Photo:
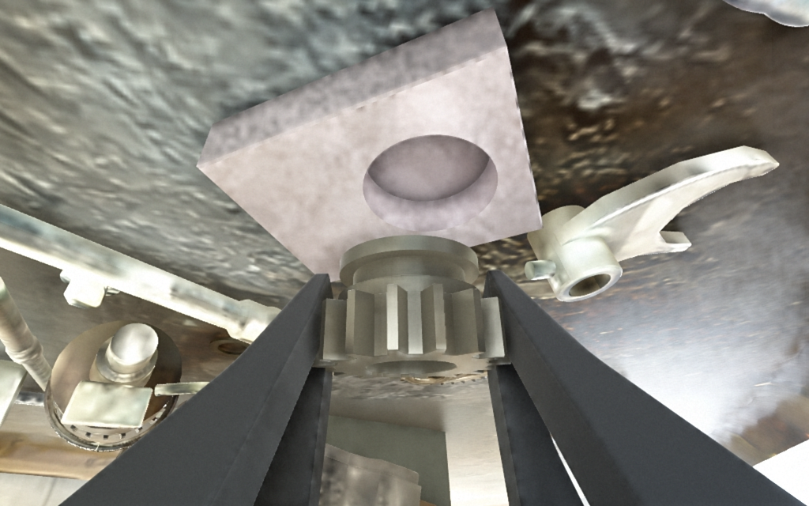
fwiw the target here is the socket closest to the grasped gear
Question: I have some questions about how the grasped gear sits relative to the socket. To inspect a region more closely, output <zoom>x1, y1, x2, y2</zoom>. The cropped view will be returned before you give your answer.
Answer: <zoom>190, 80, 600, 490</zoom>
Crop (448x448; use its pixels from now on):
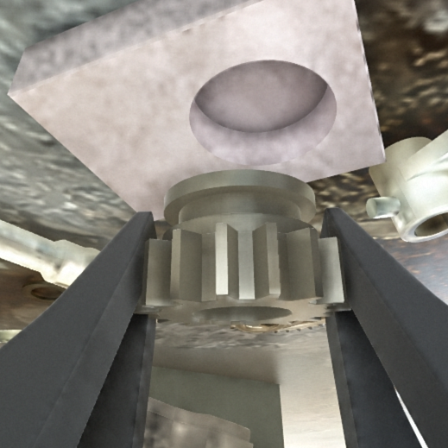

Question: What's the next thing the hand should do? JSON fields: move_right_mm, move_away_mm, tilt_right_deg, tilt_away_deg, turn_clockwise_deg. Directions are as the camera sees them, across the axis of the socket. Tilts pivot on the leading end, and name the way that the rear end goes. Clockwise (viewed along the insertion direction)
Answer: {"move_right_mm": 5.9, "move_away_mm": -6.3, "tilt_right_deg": 1, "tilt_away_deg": -12, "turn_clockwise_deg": 0}

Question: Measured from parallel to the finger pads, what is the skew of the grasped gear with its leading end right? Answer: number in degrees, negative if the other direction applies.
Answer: 0.1

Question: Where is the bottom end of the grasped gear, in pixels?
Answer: (239, 202)

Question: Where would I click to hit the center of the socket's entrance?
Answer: (262, 119)

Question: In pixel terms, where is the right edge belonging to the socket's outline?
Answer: (336, 114)

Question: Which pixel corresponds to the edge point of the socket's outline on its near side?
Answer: (260, 60)

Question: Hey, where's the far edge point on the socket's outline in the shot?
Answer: (264, 165)

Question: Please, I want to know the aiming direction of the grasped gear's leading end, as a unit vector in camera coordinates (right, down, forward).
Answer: [-0.02, -0.91, 0.40]

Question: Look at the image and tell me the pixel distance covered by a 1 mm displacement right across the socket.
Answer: 4.8

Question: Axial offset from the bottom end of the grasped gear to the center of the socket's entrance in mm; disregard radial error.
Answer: 16.3 mm

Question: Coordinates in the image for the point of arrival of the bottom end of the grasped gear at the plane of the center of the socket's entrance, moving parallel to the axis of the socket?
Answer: (236, 141)

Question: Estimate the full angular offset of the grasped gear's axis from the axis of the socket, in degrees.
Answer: 11.9°
